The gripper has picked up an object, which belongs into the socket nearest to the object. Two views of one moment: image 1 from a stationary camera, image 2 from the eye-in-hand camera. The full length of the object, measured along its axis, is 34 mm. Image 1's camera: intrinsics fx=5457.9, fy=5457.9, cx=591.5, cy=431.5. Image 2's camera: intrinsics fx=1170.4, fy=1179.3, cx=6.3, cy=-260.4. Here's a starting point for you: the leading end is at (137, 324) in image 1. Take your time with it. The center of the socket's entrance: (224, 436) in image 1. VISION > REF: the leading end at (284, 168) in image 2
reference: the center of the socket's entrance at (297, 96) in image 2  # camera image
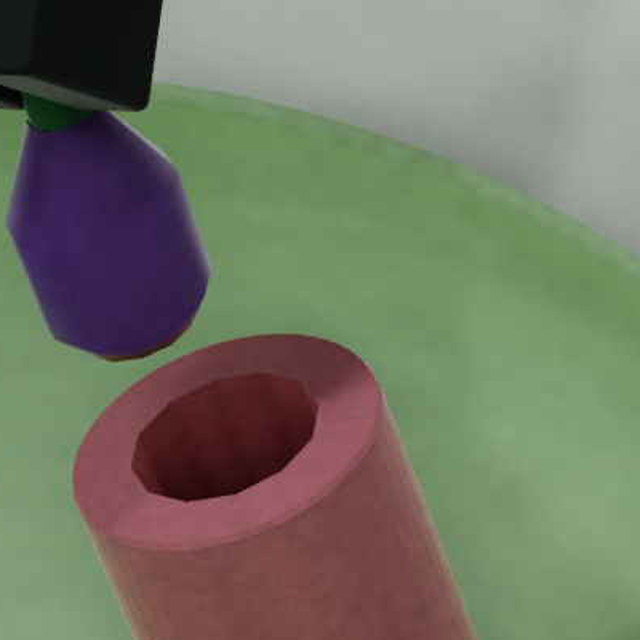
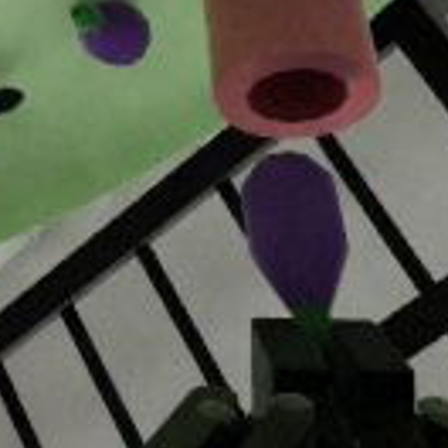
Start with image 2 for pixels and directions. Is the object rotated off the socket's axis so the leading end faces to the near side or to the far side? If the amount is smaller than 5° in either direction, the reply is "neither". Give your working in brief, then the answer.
Leading end at (284, 168)
20 mm back along its center line: (306, 291)
If it were straight, that would be at (302, 292)
The difference has a component of 1.0 px to the near side
At about 2.84 px/mm, that's 1.0 / 2.84 = 0.4 mm
Its back end leans asin(0.4 / 20) = 1° that way, so its leading end points to the far side
Answer: neither

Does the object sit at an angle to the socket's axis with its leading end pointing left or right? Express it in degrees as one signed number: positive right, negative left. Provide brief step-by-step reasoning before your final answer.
Leading end at (284, 168)
20 mm back along its center line: (306, 291)
If it were straight, that would be at (302, 292)
The difference has a component of 4.2 px right
At about 6.71 px/mm, that's 4.2 / 6.71 = 0.6 mm
Its back end leans asin(0.6 / 20) = 2° that way, so its leading end points left
Answer: -2
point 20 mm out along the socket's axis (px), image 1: (153, 260)
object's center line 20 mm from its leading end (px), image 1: (70, 139)
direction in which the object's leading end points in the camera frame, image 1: [0.24, 0.77, 0.59]
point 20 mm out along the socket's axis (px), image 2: (315, 209)
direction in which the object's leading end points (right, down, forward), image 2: [0.01, -0.65, 0.76]
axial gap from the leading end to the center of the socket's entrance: 13.0 mm
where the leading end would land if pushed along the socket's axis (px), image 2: (273, 97)
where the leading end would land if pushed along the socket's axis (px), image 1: (184, 437)
